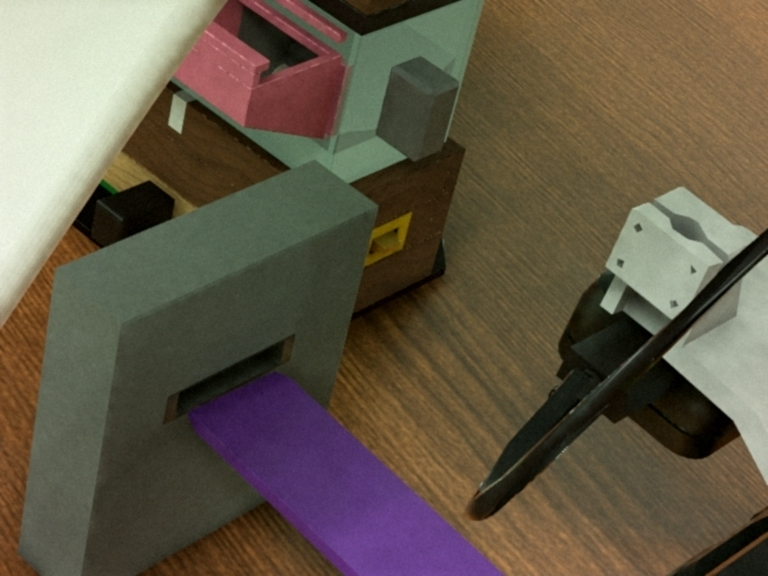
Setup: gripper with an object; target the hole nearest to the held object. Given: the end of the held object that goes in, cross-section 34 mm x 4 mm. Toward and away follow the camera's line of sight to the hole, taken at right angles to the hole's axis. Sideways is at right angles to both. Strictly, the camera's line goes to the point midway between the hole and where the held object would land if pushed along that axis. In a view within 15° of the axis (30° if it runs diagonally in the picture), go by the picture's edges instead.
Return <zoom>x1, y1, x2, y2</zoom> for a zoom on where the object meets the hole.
<zoom>110, 196, 490, 576</zoom>
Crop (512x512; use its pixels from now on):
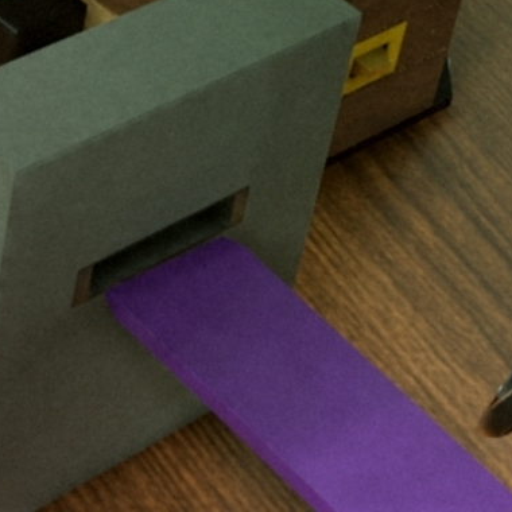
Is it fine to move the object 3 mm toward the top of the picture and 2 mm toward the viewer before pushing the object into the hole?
Not yet. Tilt the object's back end 3 degrees toward the top of the picture and 4 degrees toward the viewer, pivoting on its leading end. Twist it 3 degrees anticlockwise, as seen from its back end. Then make that move, and push it straight in.
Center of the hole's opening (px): (162, 245)
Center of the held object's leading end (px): (164, 264)
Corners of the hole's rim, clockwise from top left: (93, 265), (235, 194), (228, 225), (87, 298)
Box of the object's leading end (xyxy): [101, 233, 223, 297]
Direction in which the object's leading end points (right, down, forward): [-0.69, -0.60, 0.40]
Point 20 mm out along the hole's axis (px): (233, 303)
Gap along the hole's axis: 2 mm
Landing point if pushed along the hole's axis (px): (158, 260)
